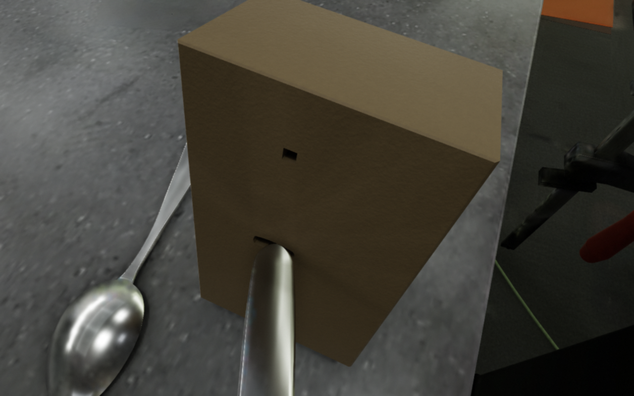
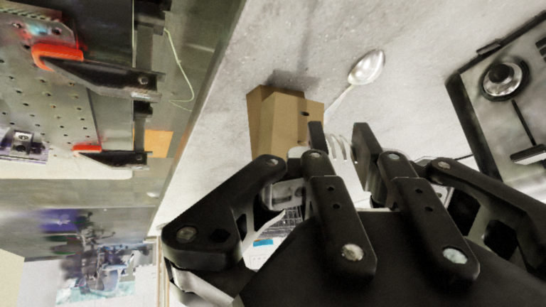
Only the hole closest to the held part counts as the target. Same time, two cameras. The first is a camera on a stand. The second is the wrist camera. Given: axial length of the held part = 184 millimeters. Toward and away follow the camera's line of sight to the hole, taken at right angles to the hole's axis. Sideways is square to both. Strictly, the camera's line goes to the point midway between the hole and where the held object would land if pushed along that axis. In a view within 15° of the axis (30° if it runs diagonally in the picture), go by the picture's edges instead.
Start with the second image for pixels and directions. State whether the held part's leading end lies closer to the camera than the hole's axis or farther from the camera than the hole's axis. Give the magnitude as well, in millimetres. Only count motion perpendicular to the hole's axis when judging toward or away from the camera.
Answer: 2 mm closer
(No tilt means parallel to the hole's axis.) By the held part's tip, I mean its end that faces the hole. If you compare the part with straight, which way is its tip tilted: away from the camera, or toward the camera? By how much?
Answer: Away from the camera, 24 degrees
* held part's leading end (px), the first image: [275, 246]
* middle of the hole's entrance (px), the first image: [273, 247]
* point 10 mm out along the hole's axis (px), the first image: [257, 274]
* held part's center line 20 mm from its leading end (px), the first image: [271, 306]
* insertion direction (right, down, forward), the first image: [0.35, -0.64, 0.68]
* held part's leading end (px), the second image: [302, 144]
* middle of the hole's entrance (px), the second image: [302, 143]
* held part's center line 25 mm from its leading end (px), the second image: [305, 144]
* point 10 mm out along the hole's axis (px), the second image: [307, 141]
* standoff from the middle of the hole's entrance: 1 mm
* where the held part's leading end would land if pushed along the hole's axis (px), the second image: [301, 145]
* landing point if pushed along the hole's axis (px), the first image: [276, 243]
